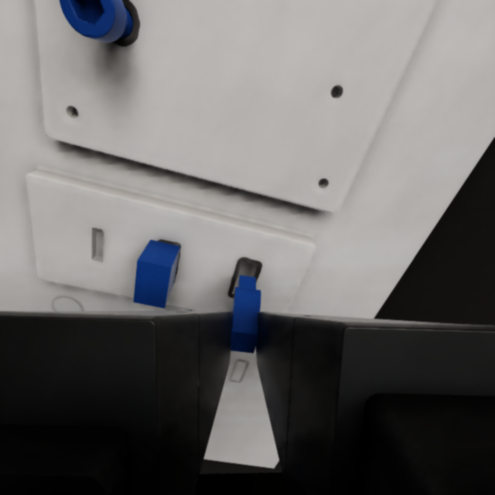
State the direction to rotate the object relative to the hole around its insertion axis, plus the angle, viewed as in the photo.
clockwise, 5.9°
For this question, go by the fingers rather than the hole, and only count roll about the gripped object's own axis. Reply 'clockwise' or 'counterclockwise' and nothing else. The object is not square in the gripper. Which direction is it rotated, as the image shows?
clockwise
